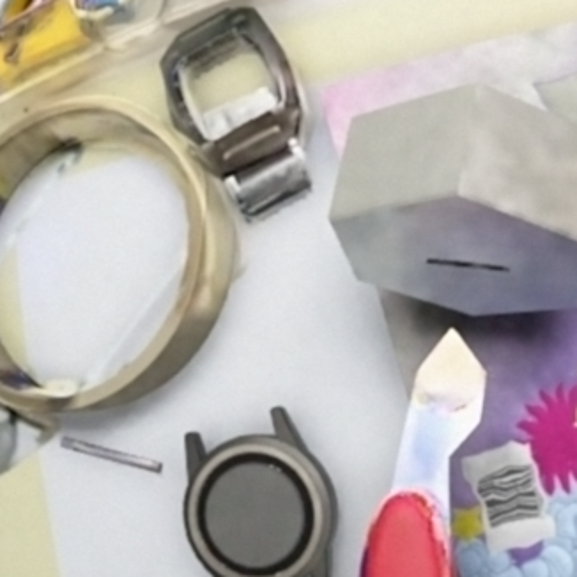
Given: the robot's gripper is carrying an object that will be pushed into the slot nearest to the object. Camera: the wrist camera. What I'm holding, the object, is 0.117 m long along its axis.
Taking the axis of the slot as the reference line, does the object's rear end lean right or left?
Right
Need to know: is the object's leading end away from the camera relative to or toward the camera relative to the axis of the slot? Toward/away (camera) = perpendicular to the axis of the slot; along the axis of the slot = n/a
Away
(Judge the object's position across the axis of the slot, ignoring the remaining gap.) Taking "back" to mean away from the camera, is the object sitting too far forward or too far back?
too far back
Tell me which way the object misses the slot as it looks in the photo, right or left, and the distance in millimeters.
Left, 0.7 millimeters
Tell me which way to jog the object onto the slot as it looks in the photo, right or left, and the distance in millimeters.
Right, 0.7 millimeters
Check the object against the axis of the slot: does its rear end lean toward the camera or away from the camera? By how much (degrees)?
Away, 16°
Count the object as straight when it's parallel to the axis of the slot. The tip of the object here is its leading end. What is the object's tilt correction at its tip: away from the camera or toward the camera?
The tip needs 16° away from the camera.
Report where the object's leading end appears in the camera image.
[452, 328]
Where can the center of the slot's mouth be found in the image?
[467, 264]
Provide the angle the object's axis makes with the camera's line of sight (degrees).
87°
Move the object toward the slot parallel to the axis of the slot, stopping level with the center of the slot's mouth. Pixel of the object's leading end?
[460, 279]
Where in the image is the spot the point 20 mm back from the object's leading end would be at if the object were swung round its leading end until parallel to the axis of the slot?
[436, 430]
